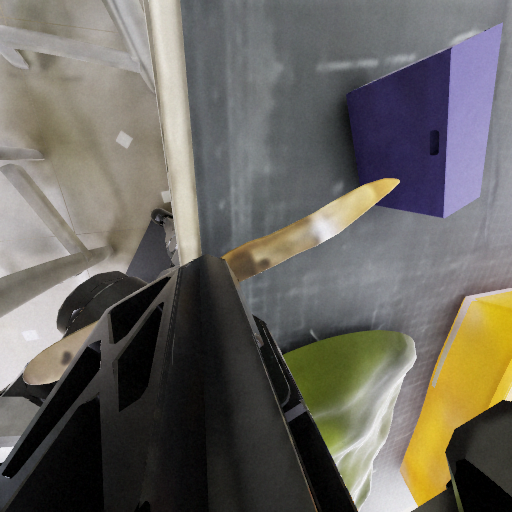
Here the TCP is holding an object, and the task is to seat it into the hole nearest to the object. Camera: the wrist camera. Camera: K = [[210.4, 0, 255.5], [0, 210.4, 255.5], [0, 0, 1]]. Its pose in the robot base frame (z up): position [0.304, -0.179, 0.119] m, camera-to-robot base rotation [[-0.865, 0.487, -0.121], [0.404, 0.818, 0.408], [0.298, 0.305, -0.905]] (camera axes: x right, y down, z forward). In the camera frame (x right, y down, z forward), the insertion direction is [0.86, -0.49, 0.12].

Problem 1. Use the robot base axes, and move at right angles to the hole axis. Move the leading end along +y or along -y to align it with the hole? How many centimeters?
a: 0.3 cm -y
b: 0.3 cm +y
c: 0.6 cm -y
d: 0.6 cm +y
a
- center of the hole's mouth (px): x=434, y=143
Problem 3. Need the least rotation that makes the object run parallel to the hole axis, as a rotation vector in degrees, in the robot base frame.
[0, -10, -3]
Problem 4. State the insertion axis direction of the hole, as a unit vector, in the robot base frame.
[-1.00, 0.00, 0.00]
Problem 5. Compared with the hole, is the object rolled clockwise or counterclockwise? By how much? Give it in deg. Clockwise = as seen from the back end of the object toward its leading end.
counterclockwise, 21°
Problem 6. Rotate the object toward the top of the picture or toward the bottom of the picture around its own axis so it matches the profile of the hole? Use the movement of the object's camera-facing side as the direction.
down
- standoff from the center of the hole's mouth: 2.8 cm
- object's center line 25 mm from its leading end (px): x=338, y=212
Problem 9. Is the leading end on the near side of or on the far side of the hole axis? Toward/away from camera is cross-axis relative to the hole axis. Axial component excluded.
near side
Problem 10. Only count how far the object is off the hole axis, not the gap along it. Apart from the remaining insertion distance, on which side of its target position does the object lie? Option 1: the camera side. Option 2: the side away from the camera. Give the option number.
1
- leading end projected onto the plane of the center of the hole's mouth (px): x=457, y=147
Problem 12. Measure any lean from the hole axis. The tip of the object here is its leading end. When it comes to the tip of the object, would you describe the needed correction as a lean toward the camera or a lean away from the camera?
Away
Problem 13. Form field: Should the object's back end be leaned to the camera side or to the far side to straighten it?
The back end should be leaned 10° to the camera side.
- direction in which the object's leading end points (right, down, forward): [0.88, -0.46, -0.06]
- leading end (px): x=400, y=179
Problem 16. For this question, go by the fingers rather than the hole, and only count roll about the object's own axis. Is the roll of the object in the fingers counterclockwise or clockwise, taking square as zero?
counterclockwise
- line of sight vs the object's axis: 56°
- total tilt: 10°
